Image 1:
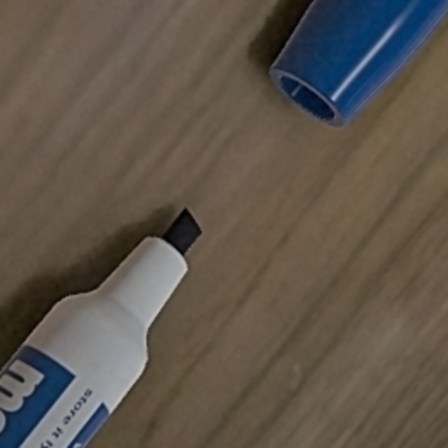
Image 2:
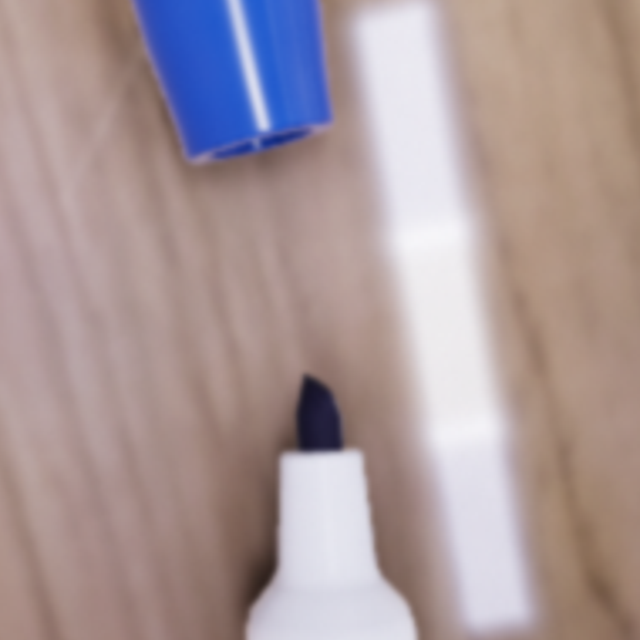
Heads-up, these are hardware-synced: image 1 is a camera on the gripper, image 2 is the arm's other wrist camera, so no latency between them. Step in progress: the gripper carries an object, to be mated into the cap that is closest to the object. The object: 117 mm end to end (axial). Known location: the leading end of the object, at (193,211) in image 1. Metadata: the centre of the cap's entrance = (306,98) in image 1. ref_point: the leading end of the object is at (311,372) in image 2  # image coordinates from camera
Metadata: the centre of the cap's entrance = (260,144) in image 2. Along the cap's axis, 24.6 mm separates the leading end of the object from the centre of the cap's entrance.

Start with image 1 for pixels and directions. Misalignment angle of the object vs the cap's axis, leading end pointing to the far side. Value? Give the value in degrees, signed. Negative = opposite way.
17
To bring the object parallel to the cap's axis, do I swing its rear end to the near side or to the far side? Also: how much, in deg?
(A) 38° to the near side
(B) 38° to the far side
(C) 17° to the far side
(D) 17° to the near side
C
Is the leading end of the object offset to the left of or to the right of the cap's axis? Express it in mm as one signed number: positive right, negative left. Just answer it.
-3.0
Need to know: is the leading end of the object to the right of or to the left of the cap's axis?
left
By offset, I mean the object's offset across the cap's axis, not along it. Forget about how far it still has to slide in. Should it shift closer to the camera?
Yes
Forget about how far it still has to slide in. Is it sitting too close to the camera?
No
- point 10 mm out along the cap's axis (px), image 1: (266,148)
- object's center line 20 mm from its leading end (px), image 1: (121,301)
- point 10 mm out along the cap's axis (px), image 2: (283,242)
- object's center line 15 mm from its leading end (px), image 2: (318,509)
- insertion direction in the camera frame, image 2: [-0.24, -0.96, -0.16]
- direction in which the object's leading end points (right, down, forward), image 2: [-0.05, -1.00, 0.05]
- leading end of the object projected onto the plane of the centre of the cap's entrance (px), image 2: (258,149)
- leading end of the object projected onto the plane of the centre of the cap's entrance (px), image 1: (288,91)
